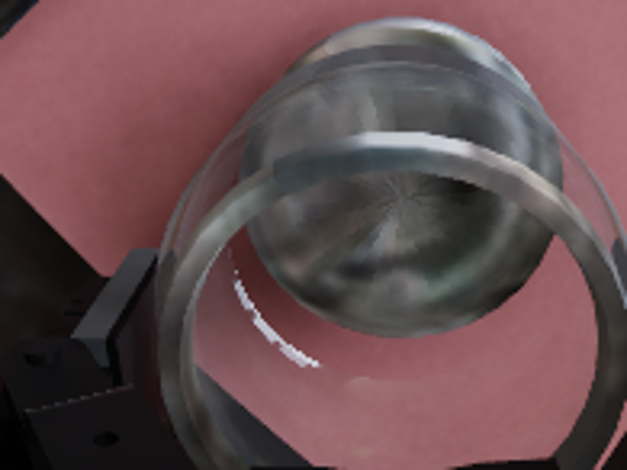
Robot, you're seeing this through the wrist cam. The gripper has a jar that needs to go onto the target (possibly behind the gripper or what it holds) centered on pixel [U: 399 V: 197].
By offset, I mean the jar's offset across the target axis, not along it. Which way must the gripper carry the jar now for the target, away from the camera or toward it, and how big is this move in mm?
Toward the camera, 4.8 mm.
